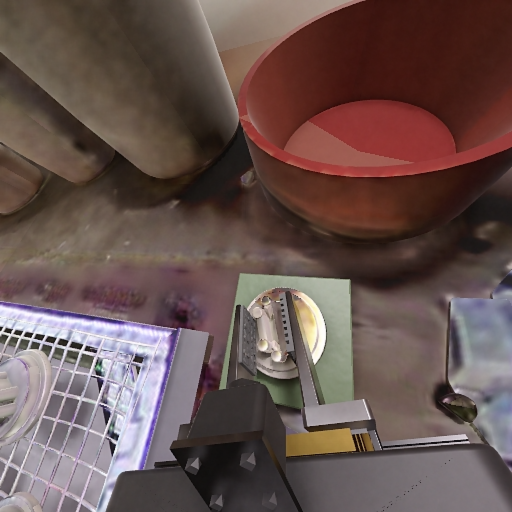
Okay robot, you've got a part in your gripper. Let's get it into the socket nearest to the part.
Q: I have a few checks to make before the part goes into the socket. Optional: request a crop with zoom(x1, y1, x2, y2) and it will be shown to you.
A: zoom(200, 240, 370, 410)
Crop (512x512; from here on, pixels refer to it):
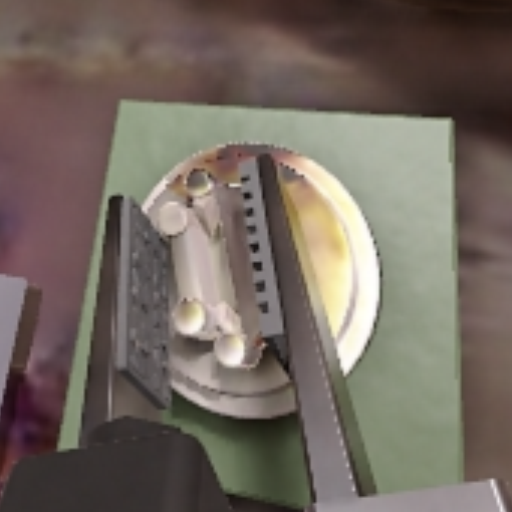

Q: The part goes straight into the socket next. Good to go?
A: No. Tilt the part's rear end 5° right, pivoting on its leading end. Then slide it straight in.

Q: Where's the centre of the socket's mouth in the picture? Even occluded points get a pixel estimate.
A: (252, 271)

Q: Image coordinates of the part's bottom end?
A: (246, 270)

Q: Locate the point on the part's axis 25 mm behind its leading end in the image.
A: (221, 258)

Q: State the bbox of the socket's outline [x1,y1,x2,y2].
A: [134, 150, 382, 413]

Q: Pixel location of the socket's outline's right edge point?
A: (381, 268)

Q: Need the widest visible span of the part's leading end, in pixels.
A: 271 px

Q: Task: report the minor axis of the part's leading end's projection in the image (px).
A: 250 px

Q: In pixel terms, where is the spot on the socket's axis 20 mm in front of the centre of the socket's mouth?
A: (242, 264)

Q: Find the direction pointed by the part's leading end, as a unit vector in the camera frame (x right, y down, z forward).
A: [0.34, 0.41, 0.85]

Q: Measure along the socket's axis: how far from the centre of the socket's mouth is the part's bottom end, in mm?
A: Unclear from nearly end-on: probably 2 to 22 mm. A look from the side would help.

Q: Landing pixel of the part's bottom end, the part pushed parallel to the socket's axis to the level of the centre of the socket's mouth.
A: (253, 274)

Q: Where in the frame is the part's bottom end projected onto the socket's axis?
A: (245, 266)
